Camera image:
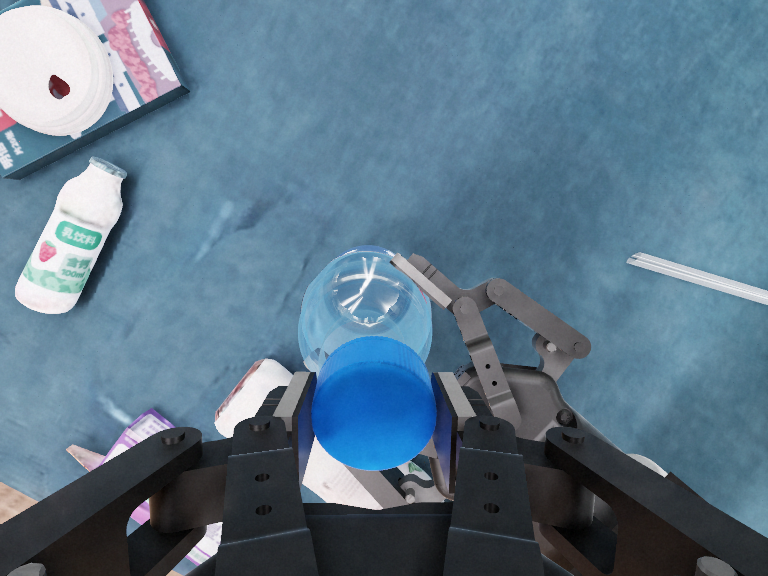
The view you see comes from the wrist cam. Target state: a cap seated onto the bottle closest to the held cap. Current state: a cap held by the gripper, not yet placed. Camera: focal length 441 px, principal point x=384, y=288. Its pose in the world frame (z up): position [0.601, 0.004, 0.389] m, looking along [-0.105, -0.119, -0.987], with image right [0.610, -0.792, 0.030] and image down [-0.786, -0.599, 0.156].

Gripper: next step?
Tilt the cap's back end 7.9° toward the viewer, pivoting on its leading end. Move the cap 3.9 mm to the left and 6.4 mm toward the viewer. Then slide it straight on.
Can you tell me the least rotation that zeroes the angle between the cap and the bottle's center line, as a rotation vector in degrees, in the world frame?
[-5, 6, 0]
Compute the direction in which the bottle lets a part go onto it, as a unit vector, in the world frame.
[0.00, 0.00, -1.00]
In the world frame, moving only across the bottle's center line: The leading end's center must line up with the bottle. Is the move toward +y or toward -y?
+y
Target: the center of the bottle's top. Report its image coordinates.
x=363, y=364
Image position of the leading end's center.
x=373, y=387
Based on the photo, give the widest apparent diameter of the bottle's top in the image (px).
91
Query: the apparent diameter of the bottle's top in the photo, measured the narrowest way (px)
86
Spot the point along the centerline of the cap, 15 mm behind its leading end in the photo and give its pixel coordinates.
x=374, y=411
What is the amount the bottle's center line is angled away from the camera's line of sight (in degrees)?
18.8
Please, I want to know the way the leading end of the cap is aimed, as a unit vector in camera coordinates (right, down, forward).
[-0.02, -0.29, 0.96]
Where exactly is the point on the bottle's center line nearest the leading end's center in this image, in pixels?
x=363, y=370
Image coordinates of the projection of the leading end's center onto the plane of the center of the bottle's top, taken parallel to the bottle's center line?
x=373, y=380
